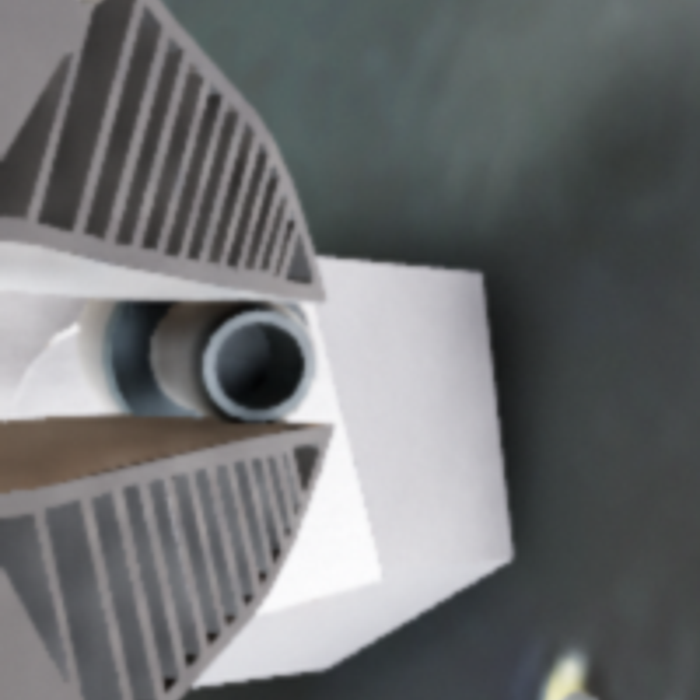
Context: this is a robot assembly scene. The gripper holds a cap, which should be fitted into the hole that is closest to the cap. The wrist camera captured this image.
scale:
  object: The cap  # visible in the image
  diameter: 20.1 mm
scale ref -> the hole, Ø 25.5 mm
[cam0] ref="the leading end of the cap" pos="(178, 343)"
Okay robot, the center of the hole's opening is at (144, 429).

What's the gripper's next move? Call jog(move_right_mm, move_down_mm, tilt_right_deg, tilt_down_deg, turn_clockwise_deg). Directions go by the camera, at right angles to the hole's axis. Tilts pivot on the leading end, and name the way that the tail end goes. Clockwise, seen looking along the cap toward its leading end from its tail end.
jog(-2.7, 8.7, -6, -8, 0)
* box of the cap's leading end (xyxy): [73, 244, 278, 441]
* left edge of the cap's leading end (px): (73, 340)
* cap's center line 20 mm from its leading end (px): (228, 357)
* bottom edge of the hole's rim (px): (140, 554)
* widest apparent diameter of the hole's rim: 263 px
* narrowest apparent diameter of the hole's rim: 245 px
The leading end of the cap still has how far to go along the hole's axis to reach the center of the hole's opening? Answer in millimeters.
Can't tell exactly from nearly end-on: probably 0 to 10 mm. A look from the side would settle it.
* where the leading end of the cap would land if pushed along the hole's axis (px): (173, 346)
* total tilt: 10 deg
